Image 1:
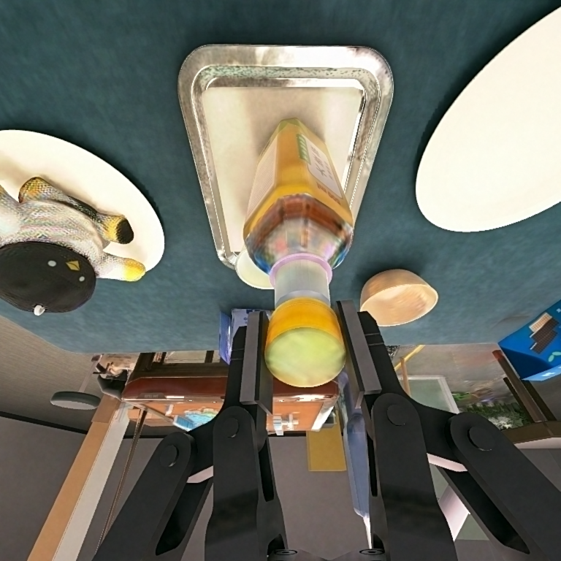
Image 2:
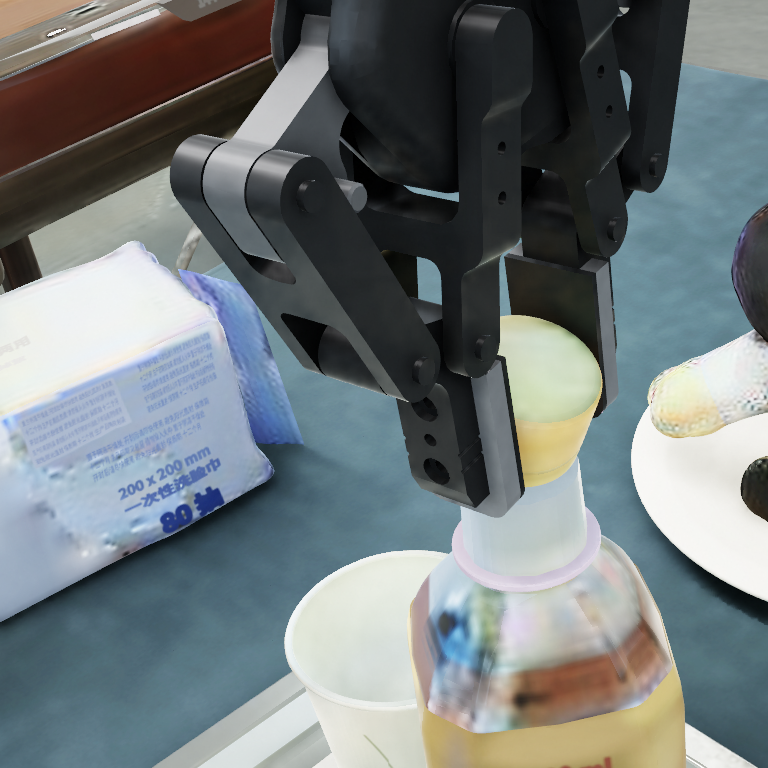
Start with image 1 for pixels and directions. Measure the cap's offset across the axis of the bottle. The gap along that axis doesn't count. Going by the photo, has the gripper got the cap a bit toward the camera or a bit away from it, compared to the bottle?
A bit away from the camera, 2 mm.
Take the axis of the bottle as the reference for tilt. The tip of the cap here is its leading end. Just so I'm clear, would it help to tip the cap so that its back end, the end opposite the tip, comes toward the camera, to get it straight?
No
